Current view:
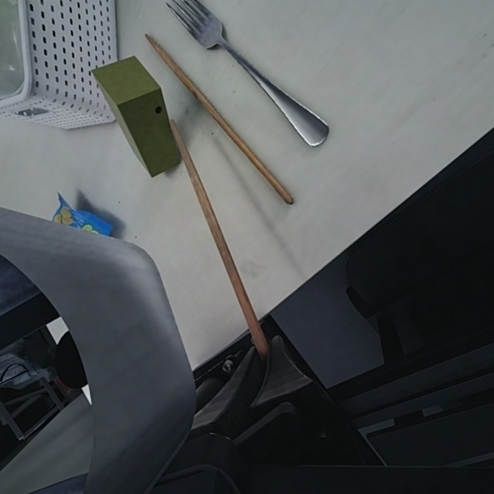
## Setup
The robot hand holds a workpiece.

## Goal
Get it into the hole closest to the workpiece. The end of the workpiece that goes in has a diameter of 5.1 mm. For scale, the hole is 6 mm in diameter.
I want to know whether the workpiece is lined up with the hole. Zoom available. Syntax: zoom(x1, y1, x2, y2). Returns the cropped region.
zoom(120, 70, 220, 170)
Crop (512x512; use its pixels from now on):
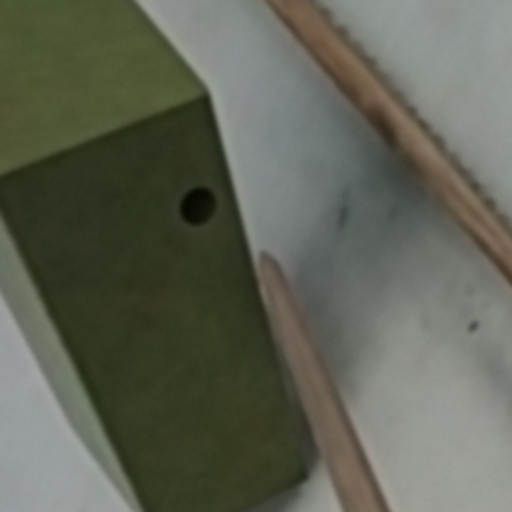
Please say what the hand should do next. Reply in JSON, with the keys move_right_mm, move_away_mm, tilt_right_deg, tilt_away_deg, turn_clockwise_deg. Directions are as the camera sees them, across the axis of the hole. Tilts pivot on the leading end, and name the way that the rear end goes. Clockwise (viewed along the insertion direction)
{"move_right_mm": -3.3, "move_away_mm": -5.6, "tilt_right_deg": 13, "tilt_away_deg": 9, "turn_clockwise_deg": 0}
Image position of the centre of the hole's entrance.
[198, 206]
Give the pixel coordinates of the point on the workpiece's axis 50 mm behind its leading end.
[358, 490]
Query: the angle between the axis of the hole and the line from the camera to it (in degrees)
43°
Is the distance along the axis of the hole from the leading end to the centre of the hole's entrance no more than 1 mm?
no
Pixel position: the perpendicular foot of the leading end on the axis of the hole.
[228, 244]
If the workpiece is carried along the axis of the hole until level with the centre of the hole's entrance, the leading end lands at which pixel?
[233, 217]
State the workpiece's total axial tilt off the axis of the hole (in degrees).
16°
